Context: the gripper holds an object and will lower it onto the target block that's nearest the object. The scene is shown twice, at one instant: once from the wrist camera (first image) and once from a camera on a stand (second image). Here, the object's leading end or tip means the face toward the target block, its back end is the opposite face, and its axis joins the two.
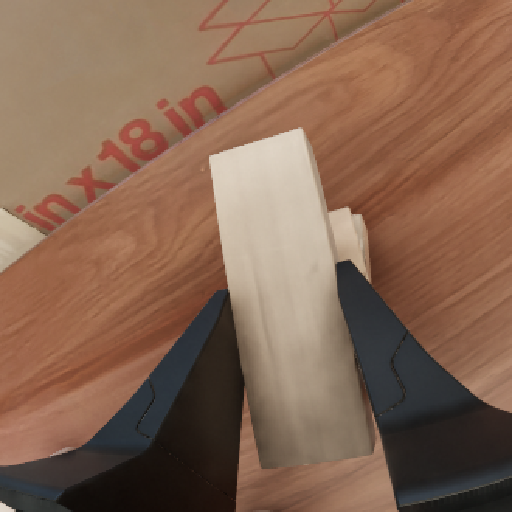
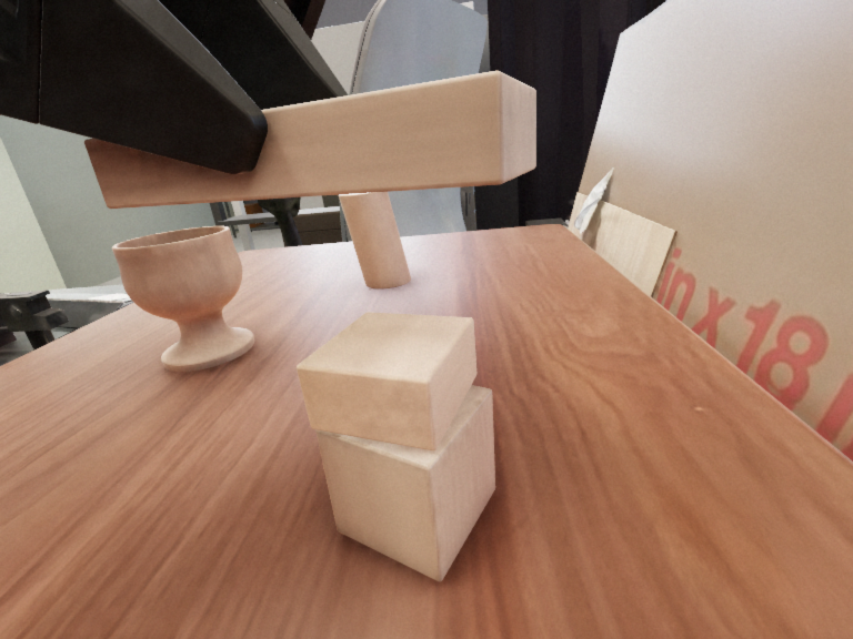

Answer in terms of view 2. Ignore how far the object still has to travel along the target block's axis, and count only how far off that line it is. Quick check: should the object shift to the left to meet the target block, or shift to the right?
It should shift to the right.

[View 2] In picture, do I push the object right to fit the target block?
Yes

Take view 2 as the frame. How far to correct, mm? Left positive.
-11.4 mm

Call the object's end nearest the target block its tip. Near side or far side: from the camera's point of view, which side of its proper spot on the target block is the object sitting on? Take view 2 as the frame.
Far side
